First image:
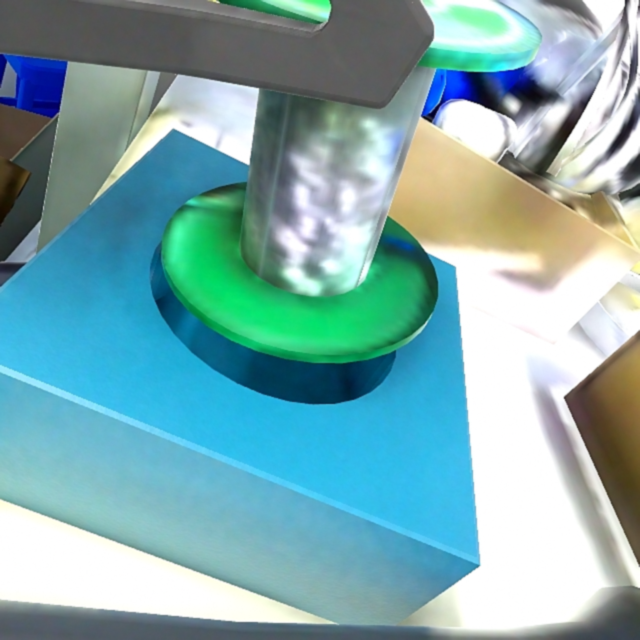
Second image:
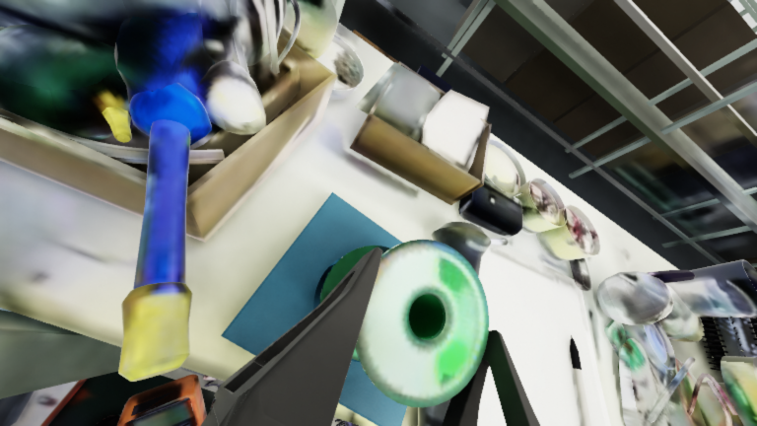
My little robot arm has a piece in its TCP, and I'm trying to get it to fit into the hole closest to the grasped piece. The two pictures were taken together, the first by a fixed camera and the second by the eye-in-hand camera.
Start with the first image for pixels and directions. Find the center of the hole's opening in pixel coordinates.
[282, 297]
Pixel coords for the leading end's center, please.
[303, 261]
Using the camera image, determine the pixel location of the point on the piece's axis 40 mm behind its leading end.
[333, 132]
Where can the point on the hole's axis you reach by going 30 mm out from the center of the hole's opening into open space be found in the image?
[321, 221]
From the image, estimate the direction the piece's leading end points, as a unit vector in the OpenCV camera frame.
[-0.20, 0.72, 0.66]
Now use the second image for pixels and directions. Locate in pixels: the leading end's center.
[374, 300]
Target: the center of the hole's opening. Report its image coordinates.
[365, 302]
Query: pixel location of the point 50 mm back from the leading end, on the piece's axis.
[406, 310]
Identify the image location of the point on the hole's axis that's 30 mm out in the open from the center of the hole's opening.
[382, 298]
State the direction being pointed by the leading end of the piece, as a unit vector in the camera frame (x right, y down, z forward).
[-0.38, 0.20, 0.90]
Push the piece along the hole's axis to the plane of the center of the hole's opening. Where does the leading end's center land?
[366, 302]
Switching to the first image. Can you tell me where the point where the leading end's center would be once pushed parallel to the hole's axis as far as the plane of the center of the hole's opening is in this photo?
[283, 299]
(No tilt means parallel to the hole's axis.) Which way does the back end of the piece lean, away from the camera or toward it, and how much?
Toward the camera, 4 degrees.
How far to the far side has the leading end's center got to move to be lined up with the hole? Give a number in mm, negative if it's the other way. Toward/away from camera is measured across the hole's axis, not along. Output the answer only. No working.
0.4
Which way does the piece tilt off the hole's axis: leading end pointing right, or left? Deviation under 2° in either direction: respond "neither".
right
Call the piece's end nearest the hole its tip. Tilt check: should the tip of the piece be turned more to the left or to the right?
left
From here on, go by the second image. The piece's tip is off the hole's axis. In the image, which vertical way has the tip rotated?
Up
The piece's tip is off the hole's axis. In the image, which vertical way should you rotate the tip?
Down
